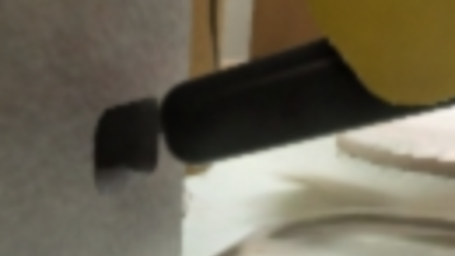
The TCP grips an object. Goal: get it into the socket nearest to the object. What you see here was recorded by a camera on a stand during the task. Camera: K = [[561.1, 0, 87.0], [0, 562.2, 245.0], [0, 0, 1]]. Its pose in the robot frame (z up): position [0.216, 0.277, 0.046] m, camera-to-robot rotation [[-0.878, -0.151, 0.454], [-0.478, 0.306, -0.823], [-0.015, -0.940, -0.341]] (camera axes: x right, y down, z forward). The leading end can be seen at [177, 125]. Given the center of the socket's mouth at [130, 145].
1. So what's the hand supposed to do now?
Tilt the object's rear end 18° toward the bottom of the picture, pivoting on its leading end. Shift the object 2.9 mm toward the bottom of the picture and 2.2 mm nearer to the camera. Then push it straight in.
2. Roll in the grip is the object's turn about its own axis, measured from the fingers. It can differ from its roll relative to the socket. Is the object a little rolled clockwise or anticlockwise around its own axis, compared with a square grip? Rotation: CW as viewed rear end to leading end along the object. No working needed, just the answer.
Anticlockwise
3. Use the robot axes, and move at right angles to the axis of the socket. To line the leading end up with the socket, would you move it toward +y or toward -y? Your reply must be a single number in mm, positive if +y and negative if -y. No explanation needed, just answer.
2.7
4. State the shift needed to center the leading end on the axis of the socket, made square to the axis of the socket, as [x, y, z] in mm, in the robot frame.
[0.0, 2.7, -2.5]
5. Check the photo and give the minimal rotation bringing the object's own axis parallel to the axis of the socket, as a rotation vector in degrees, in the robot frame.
[0, -17, -4]
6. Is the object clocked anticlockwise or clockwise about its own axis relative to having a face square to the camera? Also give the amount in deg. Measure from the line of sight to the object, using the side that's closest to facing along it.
Anticlockwise, 4°
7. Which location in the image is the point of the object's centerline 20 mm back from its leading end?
[345, 78]
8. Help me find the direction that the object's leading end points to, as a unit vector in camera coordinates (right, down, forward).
[-0.86, 0.16, 0.48]
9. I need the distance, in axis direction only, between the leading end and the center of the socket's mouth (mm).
5.4 mm
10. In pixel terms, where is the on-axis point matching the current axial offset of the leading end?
[169, 148]
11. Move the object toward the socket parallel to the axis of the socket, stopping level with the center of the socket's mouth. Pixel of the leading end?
[138, 123]
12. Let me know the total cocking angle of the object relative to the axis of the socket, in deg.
18°
